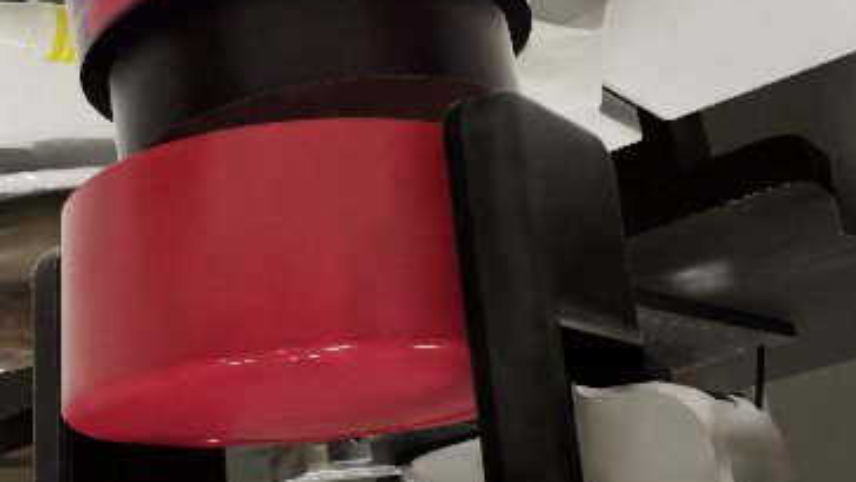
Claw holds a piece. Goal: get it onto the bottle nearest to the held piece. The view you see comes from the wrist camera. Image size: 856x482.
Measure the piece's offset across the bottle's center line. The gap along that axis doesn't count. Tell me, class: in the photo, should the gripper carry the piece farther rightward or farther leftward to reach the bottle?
It should carry it farther rightward.
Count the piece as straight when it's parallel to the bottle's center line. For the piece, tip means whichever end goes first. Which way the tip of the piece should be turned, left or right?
It should be turned to the left.
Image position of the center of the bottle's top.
(331,163)
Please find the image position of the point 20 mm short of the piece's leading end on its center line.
(331,403)
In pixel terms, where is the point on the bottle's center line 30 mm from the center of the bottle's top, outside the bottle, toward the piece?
(380,451)
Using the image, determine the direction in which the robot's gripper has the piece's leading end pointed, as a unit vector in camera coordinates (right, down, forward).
[-0.12, -0.94, 0.32]
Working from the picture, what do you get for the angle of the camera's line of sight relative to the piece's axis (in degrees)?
72 degrees
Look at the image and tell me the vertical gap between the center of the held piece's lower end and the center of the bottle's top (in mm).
4.7 mm
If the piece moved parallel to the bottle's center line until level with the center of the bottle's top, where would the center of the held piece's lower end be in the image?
(310,167)
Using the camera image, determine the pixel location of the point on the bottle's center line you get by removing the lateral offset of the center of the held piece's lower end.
(338,205)
